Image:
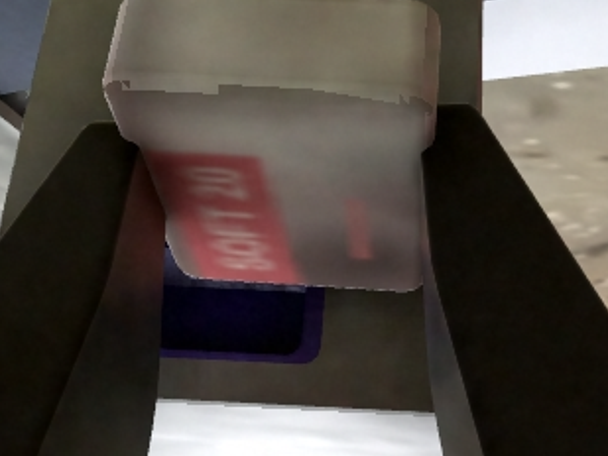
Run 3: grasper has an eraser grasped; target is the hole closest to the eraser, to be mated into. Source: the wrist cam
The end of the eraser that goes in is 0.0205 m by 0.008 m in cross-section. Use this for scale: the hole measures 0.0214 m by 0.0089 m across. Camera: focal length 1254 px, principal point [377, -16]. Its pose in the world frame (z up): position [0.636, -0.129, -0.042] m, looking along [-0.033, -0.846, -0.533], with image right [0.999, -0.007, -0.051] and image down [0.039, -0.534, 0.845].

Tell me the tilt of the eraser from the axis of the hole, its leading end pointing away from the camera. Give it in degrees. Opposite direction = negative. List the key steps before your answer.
If it were straight, the eraser would be seen about 21° from end-on
It's seen about 24° from end-on
Its tail end leans 24 - 21 = 3° away from the camera, so its leading end points towards the camera
So: -3

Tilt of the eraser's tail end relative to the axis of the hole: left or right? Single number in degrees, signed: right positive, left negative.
0

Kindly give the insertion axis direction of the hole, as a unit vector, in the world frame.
[0.00, -1.00, 0.00]

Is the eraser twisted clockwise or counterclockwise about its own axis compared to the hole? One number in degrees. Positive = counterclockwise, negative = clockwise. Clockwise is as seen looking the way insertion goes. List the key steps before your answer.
Across its leading end, its midline runs from [187, 236] to [428, 250]
Matched to the hole, that would run from [186, 238] to [428, 248]
So it's rolled about 1° clockwise
So: -1

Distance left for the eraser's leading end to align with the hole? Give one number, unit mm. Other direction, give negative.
11.3

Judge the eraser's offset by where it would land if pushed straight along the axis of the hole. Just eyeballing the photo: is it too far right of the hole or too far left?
It's too far right.

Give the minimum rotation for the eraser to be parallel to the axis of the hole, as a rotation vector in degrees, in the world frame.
[3, 0, -1]

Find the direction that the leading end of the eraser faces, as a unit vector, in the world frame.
[0.02, -1.00, 0.04]

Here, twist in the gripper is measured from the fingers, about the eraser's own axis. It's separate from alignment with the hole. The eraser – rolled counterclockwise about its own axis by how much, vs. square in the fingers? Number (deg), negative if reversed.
-7

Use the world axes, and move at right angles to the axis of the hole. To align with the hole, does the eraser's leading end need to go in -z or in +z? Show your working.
Move right ≈ -11.3 mm, along [0.93, 0.00, -0.37]
Move away from the camera ≈ 1.3 mm, along [-0.37, 0.00, -0.93]
z: -11.3 × -0.37 + 1.3 × -0.93 = 3.0 mm
So: +z

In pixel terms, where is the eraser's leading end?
[307, 243]

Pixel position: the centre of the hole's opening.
[181, 298]

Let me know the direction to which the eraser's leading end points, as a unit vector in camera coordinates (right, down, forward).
[0.02, 0.57, 0.82]

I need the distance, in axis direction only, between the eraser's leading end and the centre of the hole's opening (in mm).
6.9 mm

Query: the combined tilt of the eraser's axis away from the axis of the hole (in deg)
3°
